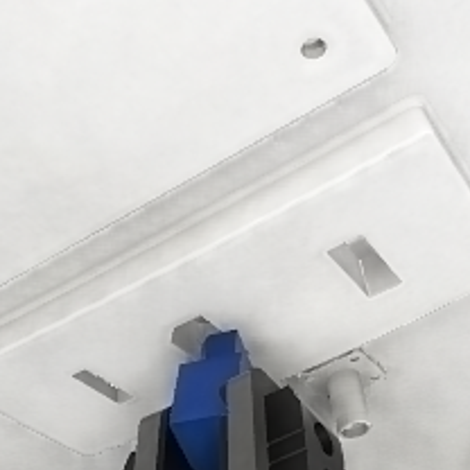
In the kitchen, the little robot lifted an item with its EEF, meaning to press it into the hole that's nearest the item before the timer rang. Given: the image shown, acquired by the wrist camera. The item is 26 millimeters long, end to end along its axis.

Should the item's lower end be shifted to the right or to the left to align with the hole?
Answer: Left
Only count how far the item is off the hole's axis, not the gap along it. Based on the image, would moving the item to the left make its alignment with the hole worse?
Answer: No
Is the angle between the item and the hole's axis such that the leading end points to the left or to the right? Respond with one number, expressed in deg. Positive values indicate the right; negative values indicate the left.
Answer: 9
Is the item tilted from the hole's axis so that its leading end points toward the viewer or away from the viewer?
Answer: Away
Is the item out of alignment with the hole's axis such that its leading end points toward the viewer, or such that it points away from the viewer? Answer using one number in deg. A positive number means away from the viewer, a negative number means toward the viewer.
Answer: 18
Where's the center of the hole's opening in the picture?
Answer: (206, 345)
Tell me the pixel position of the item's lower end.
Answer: (230, 363)
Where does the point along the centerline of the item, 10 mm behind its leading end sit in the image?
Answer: (227, 396)
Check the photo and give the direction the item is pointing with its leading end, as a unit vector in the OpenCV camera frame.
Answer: [0.08, -0.43, 0.90]
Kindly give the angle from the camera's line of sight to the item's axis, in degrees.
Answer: 41
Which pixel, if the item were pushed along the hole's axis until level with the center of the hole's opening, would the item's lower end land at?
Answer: (227, 341)
